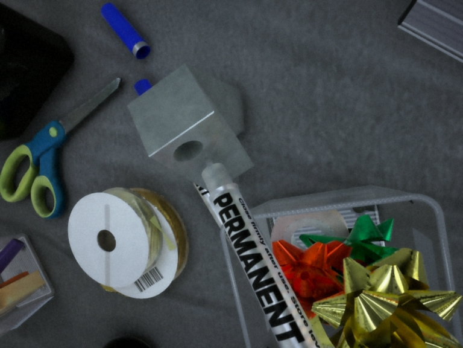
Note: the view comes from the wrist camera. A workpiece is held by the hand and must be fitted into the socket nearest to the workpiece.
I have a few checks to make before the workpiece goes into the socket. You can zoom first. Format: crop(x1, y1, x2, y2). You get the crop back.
crop(160, 110, 270, 220)
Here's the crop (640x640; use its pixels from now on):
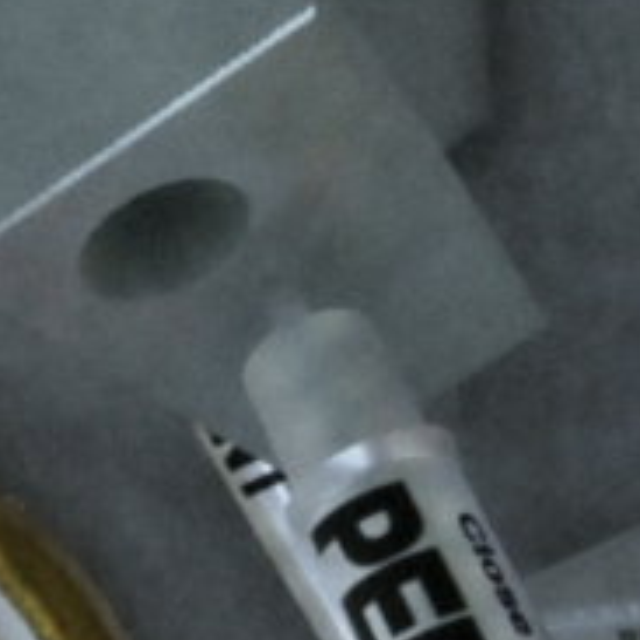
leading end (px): (270, 278)
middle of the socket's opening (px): (166, 241)
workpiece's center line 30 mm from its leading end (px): (421, 583)
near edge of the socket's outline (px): (139, 194)
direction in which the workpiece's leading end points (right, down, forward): [-0.41, -0.76, 0.49]
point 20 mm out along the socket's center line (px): (272, 452)
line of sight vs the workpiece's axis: 55°
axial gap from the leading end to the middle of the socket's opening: 1.9 mm
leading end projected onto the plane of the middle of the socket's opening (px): (261, 261)
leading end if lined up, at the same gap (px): (175, 260)
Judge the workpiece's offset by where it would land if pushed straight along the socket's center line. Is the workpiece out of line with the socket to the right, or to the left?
right
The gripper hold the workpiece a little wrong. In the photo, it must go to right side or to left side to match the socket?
Left side
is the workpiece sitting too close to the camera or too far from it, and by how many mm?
too far from the camera, 9.1 mm
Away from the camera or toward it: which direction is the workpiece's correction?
Toward the camera.
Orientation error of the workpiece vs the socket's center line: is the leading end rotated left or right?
right
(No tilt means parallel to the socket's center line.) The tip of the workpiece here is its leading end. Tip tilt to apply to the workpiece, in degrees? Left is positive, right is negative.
+2°
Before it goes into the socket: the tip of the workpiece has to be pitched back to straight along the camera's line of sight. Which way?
Toward the lens
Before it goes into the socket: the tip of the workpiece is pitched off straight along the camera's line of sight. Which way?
Away from the lens
